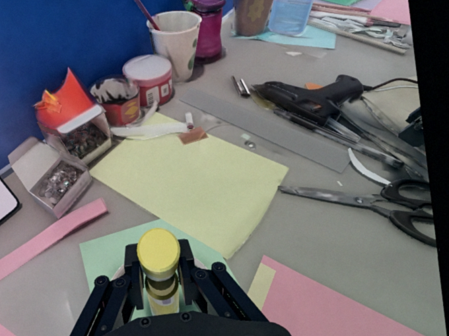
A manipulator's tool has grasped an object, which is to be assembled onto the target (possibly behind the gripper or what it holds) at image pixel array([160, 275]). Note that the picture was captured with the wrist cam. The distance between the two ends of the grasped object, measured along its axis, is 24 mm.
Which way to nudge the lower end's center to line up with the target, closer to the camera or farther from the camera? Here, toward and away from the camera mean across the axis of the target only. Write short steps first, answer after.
Lower end at (159, 260), target at (160, 275)
Gap along the axis ≈ 15.7 mm
Pushed straight on, it lands at (160, 271)
Its miss has a component of 3.9 px farther from the camera
Scale that way ≈ 1.77 px/mm
Offset = 3.9 / 1.77 = 2.2 mm
Answer: Closer
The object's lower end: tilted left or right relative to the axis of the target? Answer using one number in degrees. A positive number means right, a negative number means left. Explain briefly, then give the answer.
Lower end at (159, 260)
20 mm back along its center line: (158, 250)
If it were straight, that would be at (156, 243)
The difference has a component of 0.7 px right
At about 2.02 px/mm, that's 0.7 / 2.02 = 0.3 mm
Its top leans asin(0.3 / 20) = 1° that way, so its lower end points left
Answer: -1
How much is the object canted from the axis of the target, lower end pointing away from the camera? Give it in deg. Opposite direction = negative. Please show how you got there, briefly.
If it were straight, the object would be seen about 23° from end-on
It's seen about 13° from end-on
Its top leans 23 - 13 = 10° closer to the camera, so its lower end points farther from the camera
Answer: +10
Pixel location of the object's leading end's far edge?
(156, 241)
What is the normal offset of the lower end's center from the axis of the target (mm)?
2.2 mm
